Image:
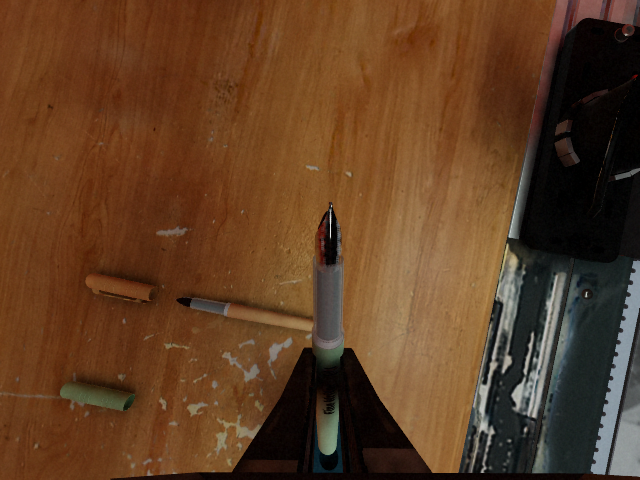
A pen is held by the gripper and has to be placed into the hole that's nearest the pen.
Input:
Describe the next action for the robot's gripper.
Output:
Tilt the pen's tail end 4.4° nearer to the camera, pivoting on its leading end. Shift the pen 1 mm to the right and 2 mm further from the camera. Then guide it straight in.
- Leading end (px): (327, 444)
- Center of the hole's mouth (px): (328, 457)
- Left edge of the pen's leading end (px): (318, 444)
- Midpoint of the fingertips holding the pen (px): (327, 357)
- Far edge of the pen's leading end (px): (327, 433)
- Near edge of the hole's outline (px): (328, 470)
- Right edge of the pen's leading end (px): (336, 444)
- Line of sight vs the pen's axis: 22.1°
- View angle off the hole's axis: 16.0°
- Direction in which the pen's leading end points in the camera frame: [0.01, 0.89, 0.46]
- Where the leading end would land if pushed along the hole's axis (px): (327, 462)
